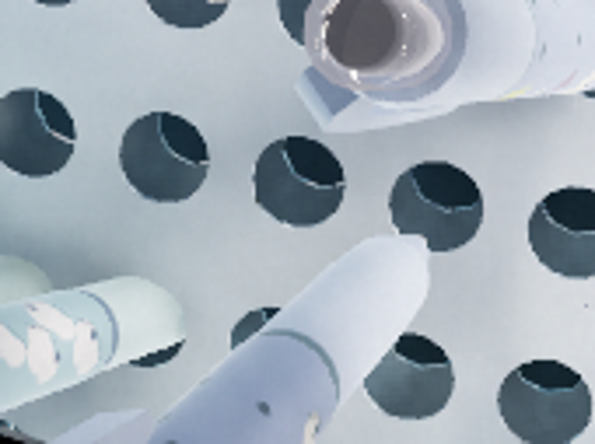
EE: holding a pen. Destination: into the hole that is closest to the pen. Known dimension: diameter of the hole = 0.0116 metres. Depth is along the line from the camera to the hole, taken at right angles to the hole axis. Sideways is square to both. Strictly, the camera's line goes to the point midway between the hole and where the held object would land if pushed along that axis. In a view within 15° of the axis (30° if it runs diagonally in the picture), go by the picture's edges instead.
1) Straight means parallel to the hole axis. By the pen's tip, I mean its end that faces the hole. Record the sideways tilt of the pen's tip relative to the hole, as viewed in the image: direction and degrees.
Right, 7°
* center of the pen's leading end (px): [417, 245]
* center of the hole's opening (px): [435, 207]
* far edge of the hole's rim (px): [417, 250]
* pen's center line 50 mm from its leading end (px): [285, 382]
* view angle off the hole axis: 17°
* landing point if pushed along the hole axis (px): [435, 204]
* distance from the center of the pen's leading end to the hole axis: 0 mm
